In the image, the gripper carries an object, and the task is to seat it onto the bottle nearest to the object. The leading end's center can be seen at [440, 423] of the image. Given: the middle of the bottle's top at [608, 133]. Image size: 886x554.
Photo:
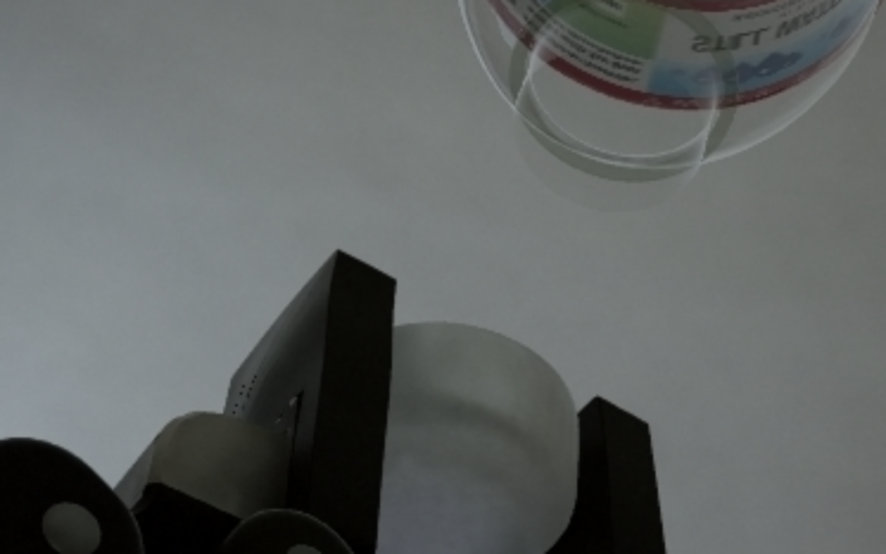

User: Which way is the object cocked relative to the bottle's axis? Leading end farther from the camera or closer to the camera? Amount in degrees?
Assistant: farther, 3°
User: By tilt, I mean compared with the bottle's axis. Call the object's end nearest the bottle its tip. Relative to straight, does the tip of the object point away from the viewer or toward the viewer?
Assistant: away
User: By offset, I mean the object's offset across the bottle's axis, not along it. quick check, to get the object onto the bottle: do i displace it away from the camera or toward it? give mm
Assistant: toward the camera, 17 mm
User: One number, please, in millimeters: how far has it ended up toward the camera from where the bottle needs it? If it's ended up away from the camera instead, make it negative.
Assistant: -17 mm
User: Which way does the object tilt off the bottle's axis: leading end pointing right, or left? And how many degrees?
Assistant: left, 11°
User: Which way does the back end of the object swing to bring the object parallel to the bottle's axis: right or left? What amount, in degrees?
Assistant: left, 11°
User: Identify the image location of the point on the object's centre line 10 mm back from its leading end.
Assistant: [434, 495]
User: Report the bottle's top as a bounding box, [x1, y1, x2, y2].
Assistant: [513, 49, 704, 212]
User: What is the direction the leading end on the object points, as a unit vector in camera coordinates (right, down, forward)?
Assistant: [0.01, -0.57, 0.82]
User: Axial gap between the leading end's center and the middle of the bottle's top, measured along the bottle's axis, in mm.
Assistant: 35 mm
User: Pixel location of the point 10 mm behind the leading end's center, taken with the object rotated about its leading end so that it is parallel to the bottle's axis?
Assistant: [415, 493]
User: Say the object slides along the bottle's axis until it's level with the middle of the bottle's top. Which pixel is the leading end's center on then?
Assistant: [514, 221]
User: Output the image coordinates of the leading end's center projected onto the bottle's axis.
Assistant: [547, 331]
